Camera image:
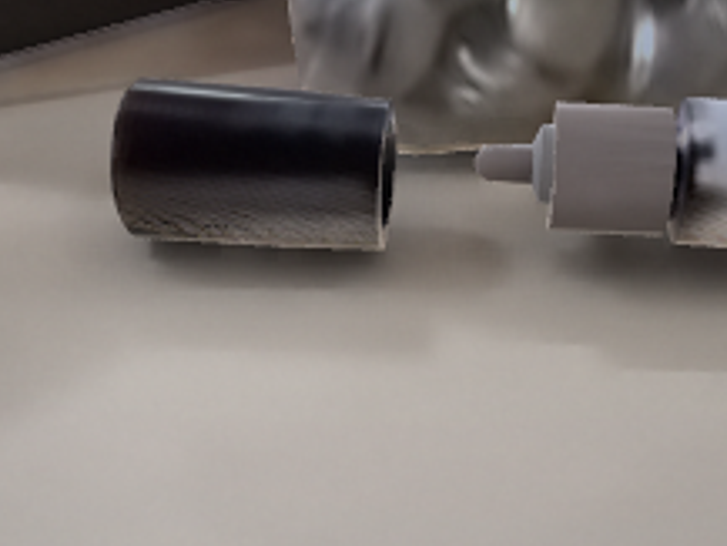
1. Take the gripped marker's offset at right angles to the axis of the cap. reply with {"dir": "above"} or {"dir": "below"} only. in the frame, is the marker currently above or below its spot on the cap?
{"dir": "above"}
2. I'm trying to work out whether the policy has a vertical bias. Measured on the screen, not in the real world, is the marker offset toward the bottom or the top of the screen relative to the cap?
Top
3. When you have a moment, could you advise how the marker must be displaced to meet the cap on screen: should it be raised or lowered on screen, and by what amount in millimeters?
Lowered, 2.5 mm
